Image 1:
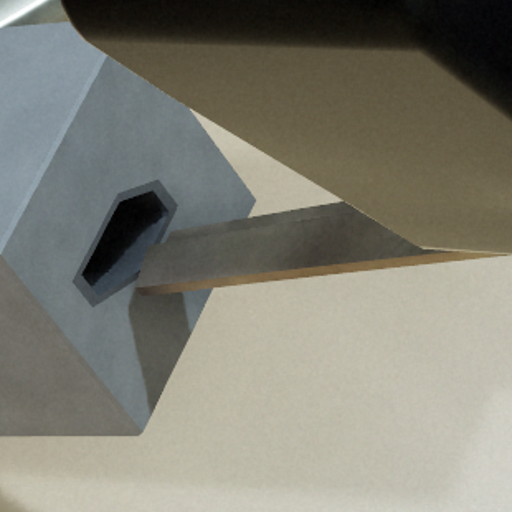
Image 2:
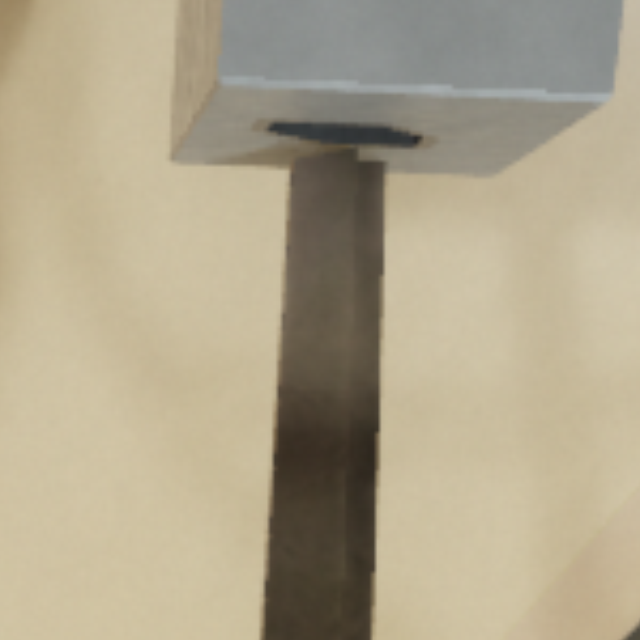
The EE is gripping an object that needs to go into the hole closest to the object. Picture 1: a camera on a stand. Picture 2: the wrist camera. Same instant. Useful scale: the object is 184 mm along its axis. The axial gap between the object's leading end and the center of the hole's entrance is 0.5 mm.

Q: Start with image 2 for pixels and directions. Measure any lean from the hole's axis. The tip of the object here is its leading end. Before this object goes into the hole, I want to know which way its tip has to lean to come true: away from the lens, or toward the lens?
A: Toward the lens
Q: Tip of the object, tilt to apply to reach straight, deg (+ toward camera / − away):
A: 5°
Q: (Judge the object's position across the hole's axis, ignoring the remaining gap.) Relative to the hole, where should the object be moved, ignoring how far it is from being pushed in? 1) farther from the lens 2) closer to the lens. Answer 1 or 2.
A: 2
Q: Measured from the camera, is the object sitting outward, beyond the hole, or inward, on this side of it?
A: Outward
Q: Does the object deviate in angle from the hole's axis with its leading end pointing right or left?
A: Left
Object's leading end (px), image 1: [150, 264]
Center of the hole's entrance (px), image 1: [126, 243]
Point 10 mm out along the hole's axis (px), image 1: [201, 239]
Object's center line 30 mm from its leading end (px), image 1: [369, 231]
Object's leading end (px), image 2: [338, 151]
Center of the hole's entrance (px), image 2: [345, 134]
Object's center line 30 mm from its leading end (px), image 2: [326, 481]
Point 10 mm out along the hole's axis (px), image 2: [335, 252]
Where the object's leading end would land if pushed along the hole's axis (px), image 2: [338, 145]
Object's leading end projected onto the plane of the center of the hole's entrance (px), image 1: [146, 264]
